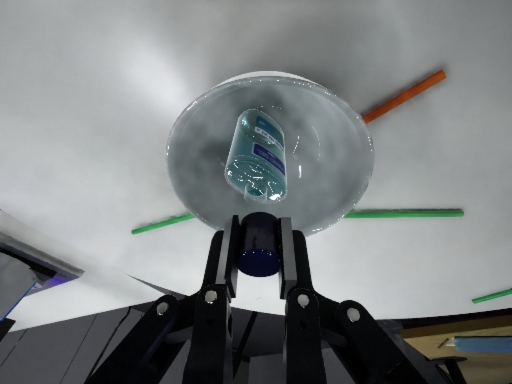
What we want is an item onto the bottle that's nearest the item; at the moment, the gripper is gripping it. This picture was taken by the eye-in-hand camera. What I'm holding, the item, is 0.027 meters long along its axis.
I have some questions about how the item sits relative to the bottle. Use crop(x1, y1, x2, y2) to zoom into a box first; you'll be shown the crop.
crop(200, 160, 330, 290)
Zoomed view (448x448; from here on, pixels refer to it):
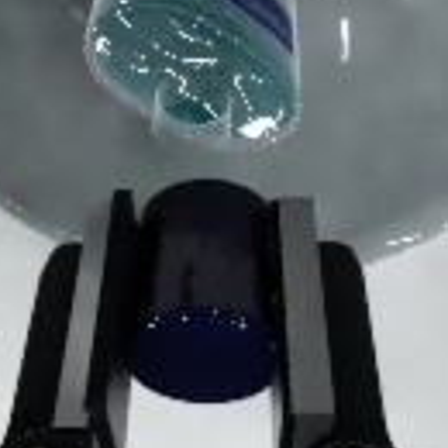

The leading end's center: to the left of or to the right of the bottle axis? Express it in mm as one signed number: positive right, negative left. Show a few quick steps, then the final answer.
Leading end at (208, 226), bottle at (193, 98)
Gap along the axis ≈ 32.2 mm
Pushed straight on, it lands at (215, 100)
Its miss has a component of 22.7 px right
Scale that way ≈ 4.91 px/mm
Offset = 22.7 / 4.91 = 4.6 mm
Answer: 4.6

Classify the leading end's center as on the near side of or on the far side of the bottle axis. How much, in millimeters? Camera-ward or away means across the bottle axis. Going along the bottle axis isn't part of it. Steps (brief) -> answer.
Leading end at (208, 226), bottle at (193, 98)
Gap along the axis ≈ 32.2 mm
Pushed straight on, it lands at (215, 100)
Its miss has a component of 0.8 px to the far side
Scale that way ≈ 3.62 px/mm
Offset = 0.8 / 3.62 = 0.2 mm
Answer: 0.2 mm to the far side

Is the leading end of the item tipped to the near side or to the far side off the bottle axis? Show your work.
If it were straight, the item would be seen about 52° from end-on
It's seen about 48° from end-on
Its rear end leans 52 - 48 = 4° to the near side, so its leading end points to the far side
Answer: far side

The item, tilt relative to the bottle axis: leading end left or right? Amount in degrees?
1° left

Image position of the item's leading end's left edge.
(139, 222)

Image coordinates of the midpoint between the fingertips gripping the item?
(207, 234)

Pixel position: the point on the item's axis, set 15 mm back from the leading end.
(205, 298)

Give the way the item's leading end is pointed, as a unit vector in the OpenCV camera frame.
[0.04, -0.64, 0.77]

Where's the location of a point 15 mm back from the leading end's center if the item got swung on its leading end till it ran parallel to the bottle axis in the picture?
(203, 301)
